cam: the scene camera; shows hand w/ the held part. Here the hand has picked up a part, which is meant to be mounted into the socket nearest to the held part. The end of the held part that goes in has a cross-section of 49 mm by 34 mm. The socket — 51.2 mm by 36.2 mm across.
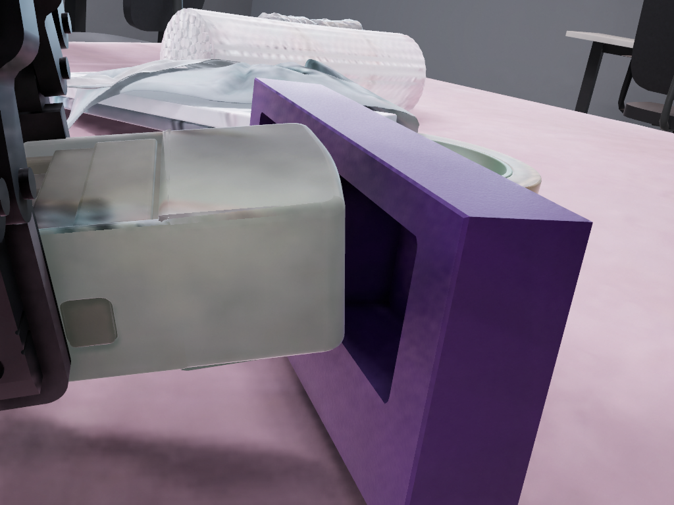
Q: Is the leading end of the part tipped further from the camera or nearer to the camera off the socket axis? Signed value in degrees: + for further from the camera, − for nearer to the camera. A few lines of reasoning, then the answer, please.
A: If it were straight, the part would be seen about 70° from end-on
It's seen about 81° from end-on
Its tail end leans 81 - 70 = 11° further from the camera, so its leading end points nearer to the camera
So: -11
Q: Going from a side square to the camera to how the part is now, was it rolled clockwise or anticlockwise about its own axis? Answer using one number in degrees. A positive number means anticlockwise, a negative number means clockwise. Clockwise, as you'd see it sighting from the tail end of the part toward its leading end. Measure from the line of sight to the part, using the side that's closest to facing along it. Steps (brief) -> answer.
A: Across its leading end, its midline runs from (335, 156) to (335, 290)
Square to the camera, that would run from (328, 151) to (341, 300)
So it's rolled about 28° clockwise
So: -28
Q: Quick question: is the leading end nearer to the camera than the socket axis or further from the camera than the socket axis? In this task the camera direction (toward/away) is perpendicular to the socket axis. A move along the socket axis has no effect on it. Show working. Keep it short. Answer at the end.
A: Leading end at (335, 226), socket at (357, 276)
Gap along the axis ≈ 5.0 mm
Pushed straight in, it lands at (356, 227)
Its miss has a component of 2.9 px further from the camera
Scale that way ≈ 1.64 px/mm
Offset = 2.9 / 1.64 = 1.8 mm
So: Further
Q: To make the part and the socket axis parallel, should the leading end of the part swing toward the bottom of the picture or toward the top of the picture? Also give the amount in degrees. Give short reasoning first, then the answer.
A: Leading end at (335, 226)
50 mm back along its center line: (105, 246)
If it were straight, that would be at (102, 218)
The difference has a component of 27.8 px toward the bottom of the picture
At about 4.81 px/mm, that's 27.8 / 4.81 = 5.8 mm
Its tail end leans asin(5.8 / 50) = 7° that way, so its leading end points toward the top of the picture
So: Down, 7°
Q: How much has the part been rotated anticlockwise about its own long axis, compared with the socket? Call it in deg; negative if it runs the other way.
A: -8
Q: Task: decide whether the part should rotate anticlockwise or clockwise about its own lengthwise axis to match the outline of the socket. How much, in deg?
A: Anticlockwise, 8°
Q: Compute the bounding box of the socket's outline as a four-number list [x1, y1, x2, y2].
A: [314, 169, 419, 407]
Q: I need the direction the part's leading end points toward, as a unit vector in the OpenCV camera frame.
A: [0.98, -0.09, 0.16]
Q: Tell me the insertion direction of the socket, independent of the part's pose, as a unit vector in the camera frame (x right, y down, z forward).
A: [0.94, 0.02, 0.35]
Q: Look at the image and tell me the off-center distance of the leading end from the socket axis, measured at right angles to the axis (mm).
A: 11.3 mm
